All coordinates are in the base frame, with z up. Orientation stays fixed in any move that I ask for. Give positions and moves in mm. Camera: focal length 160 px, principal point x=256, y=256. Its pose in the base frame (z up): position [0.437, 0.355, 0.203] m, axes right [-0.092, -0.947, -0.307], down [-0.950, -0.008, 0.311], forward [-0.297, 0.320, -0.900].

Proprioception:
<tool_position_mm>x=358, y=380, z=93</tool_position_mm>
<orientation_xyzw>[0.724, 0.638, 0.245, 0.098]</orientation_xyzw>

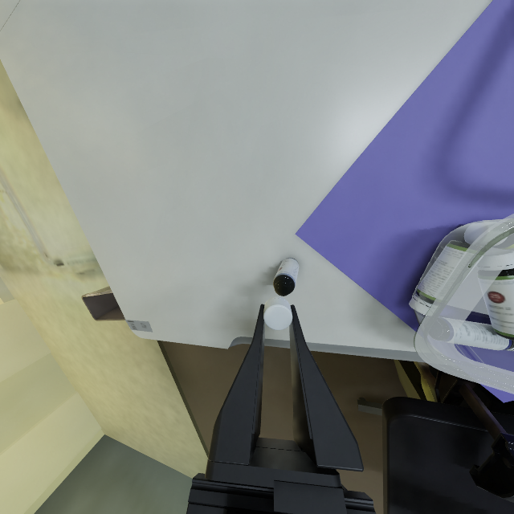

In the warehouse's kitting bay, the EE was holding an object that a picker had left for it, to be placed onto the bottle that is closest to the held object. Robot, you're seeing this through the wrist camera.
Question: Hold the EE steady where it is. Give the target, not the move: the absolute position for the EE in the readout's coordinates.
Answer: x=358, y=380, z=93
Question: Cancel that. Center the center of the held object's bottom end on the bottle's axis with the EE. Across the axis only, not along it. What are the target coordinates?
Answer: x=356, y=382, z=93
